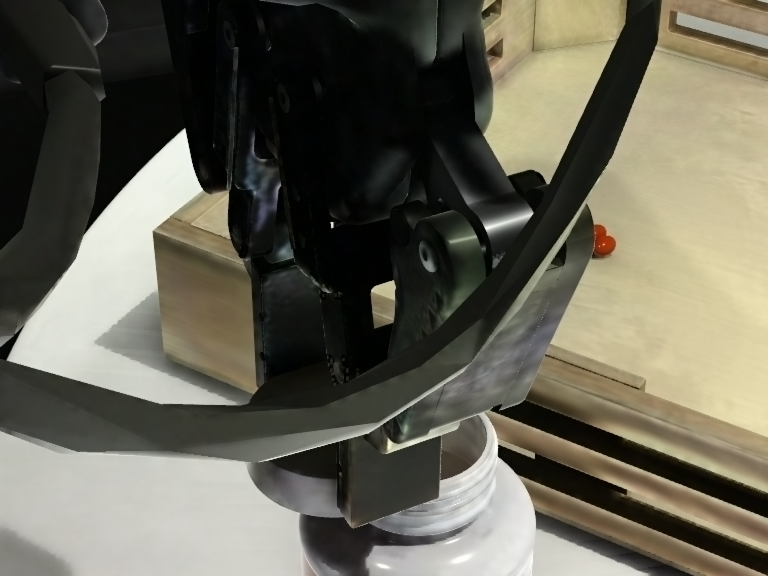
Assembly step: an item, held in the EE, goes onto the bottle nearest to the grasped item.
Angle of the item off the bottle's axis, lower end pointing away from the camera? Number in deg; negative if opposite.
0
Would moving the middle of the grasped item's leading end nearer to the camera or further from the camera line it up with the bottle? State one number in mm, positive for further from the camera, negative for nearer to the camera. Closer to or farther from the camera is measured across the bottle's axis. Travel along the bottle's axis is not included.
12.1
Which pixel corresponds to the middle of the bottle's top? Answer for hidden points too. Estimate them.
(418,435)
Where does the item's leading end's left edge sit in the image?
(245,454)
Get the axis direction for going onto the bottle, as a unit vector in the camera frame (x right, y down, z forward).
[0.00, 0.80, 0.60]
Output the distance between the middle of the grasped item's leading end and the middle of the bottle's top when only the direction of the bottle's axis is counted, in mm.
5.3 mm
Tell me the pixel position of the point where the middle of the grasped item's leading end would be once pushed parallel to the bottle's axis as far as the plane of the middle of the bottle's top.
(336,471)
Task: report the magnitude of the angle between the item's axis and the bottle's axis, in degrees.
1 deg
